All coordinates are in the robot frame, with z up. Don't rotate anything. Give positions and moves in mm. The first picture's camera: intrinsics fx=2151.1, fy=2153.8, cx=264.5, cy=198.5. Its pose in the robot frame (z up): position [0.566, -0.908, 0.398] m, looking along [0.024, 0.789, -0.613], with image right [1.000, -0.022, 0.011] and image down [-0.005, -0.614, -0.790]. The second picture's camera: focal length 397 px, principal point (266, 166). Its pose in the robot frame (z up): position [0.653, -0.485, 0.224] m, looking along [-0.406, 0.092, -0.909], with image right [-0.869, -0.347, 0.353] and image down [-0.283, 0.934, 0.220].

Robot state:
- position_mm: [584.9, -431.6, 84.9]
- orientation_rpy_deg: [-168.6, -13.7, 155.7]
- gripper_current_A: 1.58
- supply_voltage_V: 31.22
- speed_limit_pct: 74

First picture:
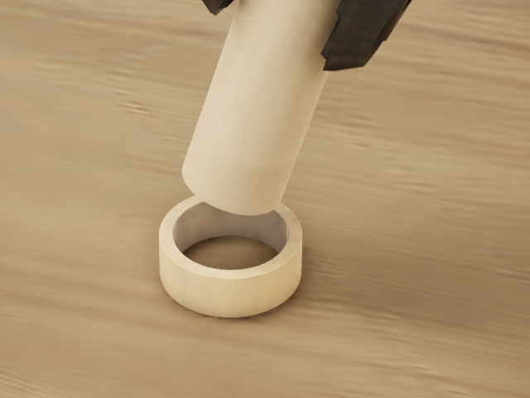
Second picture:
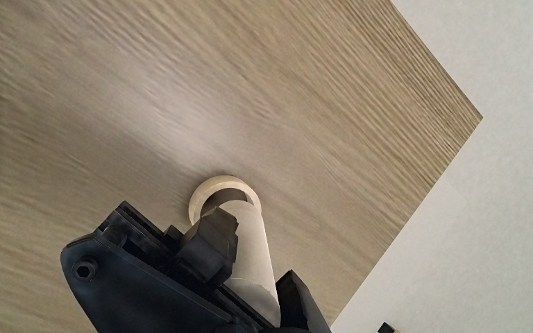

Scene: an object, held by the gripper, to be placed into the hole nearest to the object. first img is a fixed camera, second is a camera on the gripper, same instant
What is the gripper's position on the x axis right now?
584.9 mm
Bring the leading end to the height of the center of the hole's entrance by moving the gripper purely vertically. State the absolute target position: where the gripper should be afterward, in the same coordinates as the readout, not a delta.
[584.9, -431.6, 67.5]
